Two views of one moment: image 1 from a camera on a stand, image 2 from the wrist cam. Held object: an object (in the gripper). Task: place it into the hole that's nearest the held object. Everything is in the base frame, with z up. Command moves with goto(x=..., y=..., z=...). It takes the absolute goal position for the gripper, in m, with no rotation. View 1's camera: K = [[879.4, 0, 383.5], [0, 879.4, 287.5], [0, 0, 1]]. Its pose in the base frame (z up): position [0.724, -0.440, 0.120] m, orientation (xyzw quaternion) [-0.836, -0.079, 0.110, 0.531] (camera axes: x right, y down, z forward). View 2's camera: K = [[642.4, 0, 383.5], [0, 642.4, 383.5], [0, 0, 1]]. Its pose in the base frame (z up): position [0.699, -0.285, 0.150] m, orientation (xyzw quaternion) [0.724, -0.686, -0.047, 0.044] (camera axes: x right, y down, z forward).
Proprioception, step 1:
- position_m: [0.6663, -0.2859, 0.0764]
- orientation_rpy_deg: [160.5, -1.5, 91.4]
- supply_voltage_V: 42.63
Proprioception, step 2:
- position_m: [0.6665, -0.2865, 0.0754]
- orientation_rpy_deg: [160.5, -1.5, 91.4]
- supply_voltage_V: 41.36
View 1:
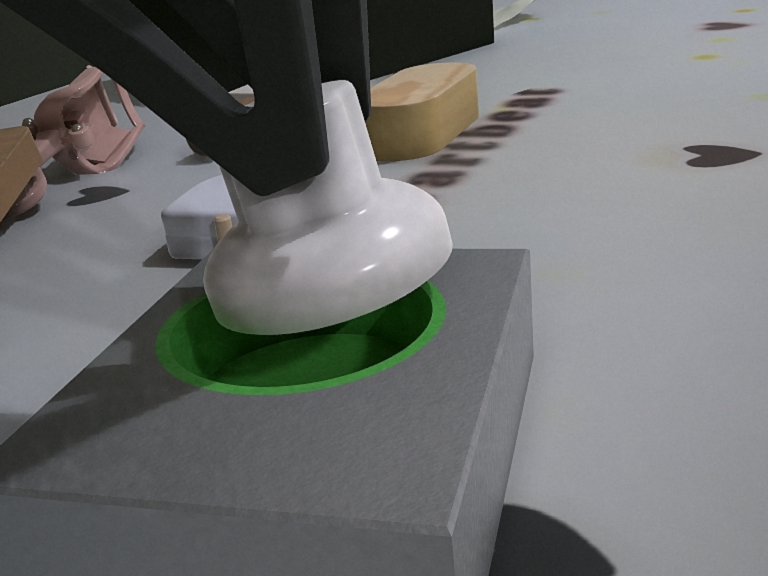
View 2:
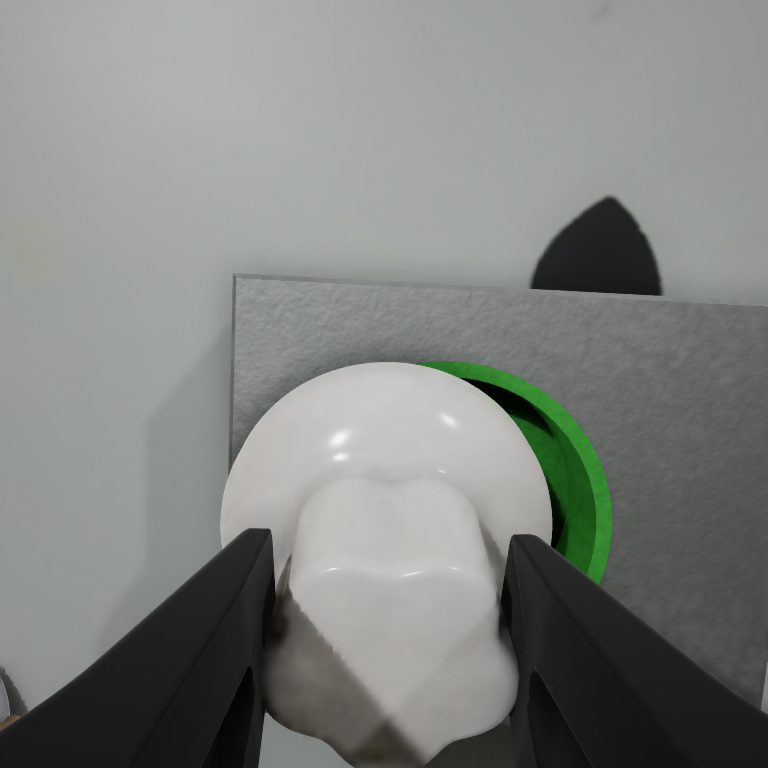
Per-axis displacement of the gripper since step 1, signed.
[0.0002, -0.0006, -0.0010]
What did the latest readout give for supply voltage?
41.36 V
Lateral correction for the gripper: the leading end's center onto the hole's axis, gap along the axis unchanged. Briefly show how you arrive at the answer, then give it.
Now at [0.6665, -0.2865, 0.0754]
Move by [-0.0041, -0.0098, 0.0000]
x: 0.6665 - 0.0041 = 0.6624
y: -0.2865 - 0.0098 = -0.2963
z: 0.0754 + 0.0000 = 0.0754
=> goto(x=0.6624, y=-0.2963, z=0.0754)
